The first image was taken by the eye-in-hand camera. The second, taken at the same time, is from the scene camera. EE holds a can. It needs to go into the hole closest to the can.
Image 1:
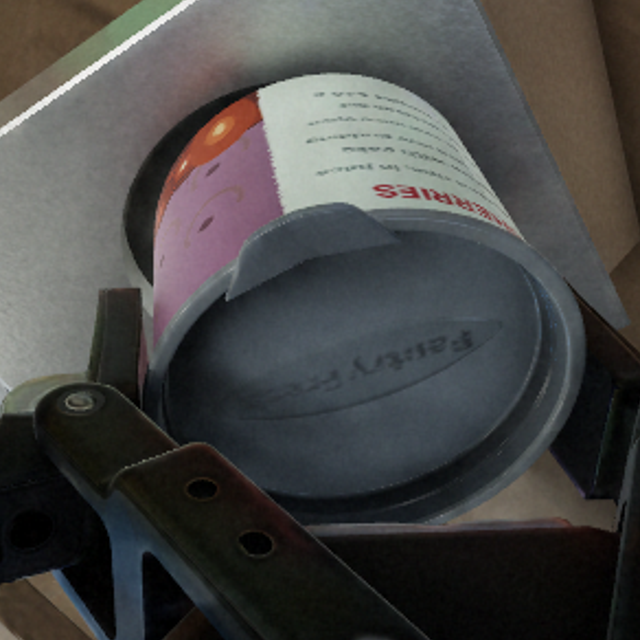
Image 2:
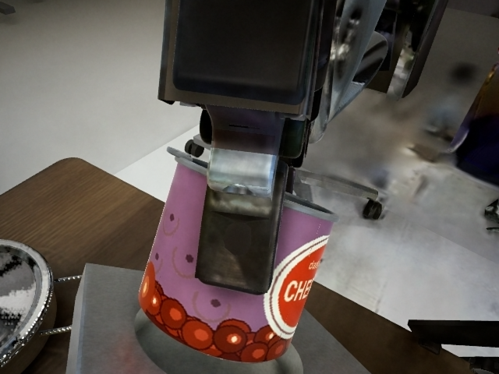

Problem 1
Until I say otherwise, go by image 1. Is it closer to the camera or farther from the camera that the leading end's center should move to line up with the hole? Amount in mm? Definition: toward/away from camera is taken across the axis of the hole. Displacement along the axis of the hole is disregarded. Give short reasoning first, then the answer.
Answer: Image 1: leading end at (313, 224), hole at (282, 238)
Image 2: leading end at (213, 313), hole at (220, 337)
Let g be the gap along the axis, d the offset away from image 1's camera, and s the offset to the right in image 1
s ≈ 6.5 mm
In image 1 it looks -1.5 mm out along the axis: 0.51 g + 0.86 d - 0.03 s = -1.5
In image 2 it looks 7.0 mm out along the axis: 0.88 g + 0.08 d + 0.46 s = 7.0
Solving: g = 5.0 mm, d = -4.5 mm
So: 4.5 mm farther

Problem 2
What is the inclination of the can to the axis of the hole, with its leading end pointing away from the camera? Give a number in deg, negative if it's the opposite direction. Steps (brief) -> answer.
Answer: Leading end at (313, 224)
50 mm back along its center line: (361, 397)
If it were straight, that would be at (354, 388)
The difference has a component of 11.2 px farther from the camera
At about 4.98 px/mm, that's 11.2 / 4.98 = 2.2 mm
Its rear end leans asin(2.2 / 50) = 3° that way, so its leading end points closer to the camera
So: -3
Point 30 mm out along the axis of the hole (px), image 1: (299, 325)
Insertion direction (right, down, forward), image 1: [-0.04, -0.61, 0.79]
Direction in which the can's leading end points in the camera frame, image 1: [-0.06, -0.65, 0.76]
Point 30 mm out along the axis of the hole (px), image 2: (245, 263)
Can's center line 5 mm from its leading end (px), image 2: (218, 302)
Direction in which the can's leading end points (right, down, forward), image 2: [-0.35, 0.93, 0.06]
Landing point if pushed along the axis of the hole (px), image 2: (209, 325)
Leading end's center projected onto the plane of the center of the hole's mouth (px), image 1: (310, 211)
